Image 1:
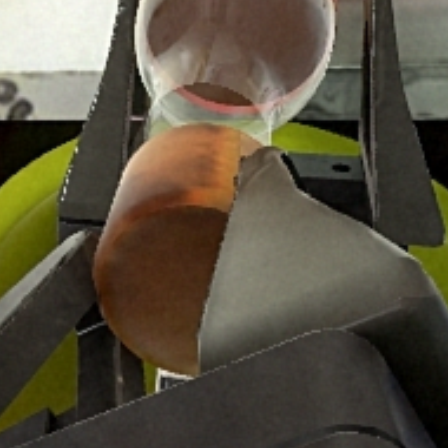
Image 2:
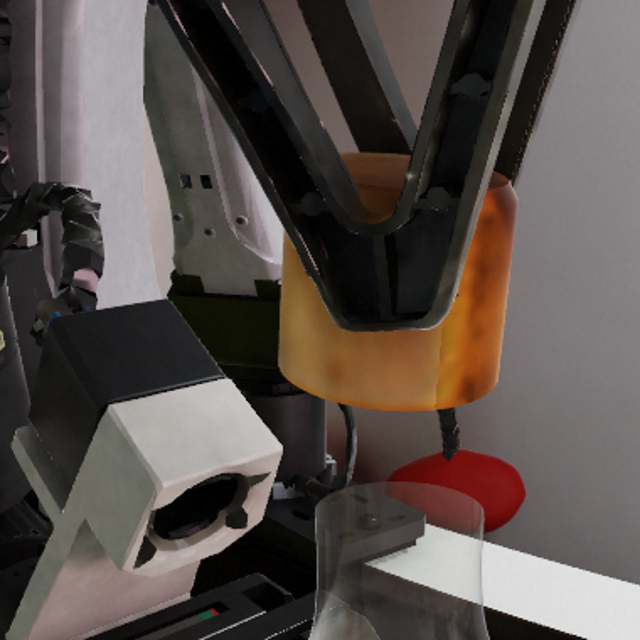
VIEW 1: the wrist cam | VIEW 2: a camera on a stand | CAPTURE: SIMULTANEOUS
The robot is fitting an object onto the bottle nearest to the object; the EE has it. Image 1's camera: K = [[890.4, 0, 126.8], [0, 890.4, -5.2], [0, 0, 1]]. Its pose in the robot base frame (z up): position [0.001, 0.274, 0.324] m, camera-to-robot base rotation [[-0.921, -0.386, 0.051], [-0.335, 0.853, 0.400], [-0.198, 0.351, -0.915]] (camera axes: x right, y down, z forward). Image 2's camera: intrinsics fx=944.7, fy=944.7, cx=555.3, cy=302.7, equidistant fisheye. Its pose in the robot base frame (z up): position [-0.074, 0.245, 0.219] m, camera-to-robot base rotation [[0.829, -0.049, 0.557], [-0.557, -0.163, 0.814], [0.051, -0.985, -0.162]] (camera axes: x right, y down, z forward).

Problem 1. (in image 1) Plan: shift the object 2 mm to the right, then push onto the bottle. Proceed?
Not yet. That move goes the wrong way. Tilt the object's rear end 8 degrees further from the camera, pivoting on its leading end. Move the object 2 mm to the left. Then push it straight on.
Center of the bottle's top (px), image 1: [206, 140]
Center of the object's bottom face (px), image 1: [205, 206]
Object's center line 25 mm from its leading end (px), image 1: [195, 279]
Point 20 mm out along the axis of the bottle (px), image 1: [194, 194]
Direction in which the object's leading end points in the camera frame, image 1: [0.14, -0.23, 0.96]
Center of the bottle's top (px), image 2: [399, 511]
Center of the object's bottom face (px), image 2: [388, 365]
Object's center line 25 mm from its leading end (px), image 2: [402, 195]
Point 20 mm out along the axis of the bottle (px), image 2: [400, 384]
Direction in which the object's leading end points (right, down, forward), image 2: [-0.13, 0.95, 0.28]
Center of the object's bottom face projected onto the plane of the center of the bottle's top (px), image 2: [387, 515]
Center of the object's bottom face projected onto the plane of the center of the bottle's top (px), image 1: [218, 141]
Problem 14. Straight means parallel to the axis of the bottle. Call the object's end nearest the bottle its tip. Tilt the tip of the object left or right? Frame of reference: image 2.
Right
